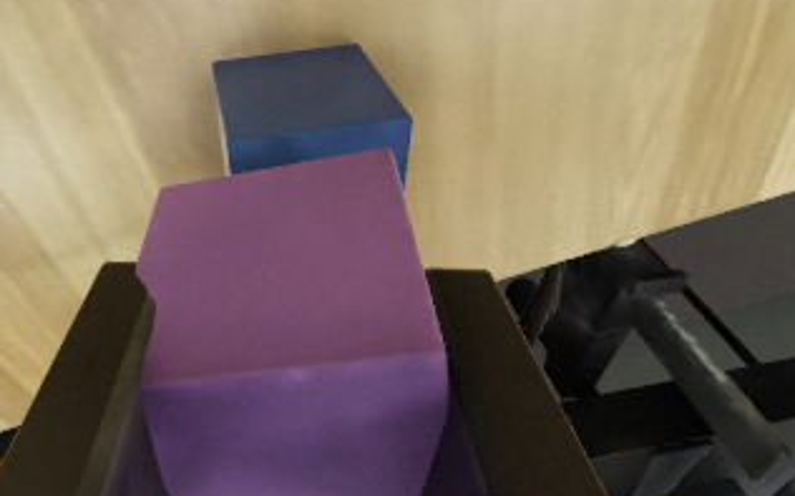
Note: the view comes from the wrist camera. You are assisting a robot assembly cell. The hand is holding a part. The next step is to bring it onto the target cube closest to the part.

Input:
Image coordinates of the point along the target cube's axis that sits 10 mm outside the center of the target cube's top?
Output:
x=340, y=251
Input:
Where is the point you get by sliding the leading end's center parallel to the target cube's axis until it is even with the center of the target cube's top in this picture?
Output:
x=274, y=180
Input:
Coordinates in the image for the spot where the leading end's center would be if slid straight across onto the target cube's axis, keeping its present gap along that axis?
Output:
x=348, y=273
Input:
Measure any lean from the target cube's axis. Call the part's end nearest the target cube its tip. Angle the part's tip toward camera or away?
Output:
toward
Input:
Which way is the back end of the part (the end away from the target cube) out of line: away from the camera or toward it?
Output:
Toward it
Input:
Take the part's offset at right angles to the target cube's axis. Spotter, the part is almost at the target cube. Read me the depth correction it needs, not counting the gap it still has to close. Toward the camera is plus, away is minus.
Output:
-7 mm
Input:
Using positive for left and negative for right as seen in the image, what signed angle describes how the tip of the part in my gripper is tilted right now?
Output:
-11°
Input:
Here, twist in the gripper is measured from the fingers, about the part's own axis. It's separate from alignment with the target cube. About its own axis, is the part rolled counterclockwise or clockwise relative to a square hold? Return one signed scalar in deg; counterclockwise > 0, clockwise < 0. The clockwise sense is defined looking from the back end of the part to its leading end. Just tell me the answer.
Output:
+13
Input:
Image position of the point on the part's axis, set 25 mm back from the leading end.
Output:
x=296, y=459
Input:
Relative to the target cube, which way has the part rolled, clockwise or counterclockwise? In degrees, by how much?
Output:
counterclockwise, 10°
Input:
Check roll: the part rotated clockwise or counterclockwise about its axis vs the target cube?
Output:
counterclockwise
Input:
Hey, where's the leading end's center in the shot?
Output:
x=294, y=250
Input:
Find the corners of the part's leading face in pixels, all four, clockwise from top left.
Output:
x=157, y=185, x=391, y=143, x=411, y=306, x=222, y=330
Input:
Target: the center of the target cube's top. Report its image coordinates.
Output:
x=321, y=203
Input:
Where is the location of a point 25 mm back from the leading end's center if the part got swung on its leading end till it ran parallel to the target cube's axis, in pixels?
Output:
x=354, y=456
